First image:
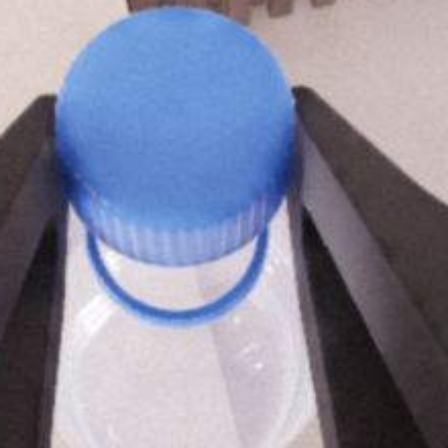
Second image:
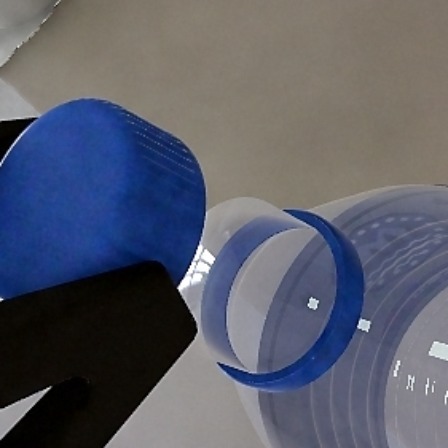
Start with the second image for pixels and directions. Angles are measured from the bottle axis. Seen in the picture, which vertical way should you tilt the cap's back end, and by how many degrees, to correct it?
Down, 2°
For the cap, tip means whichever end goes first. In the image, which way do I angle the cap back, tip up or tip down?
Tip up
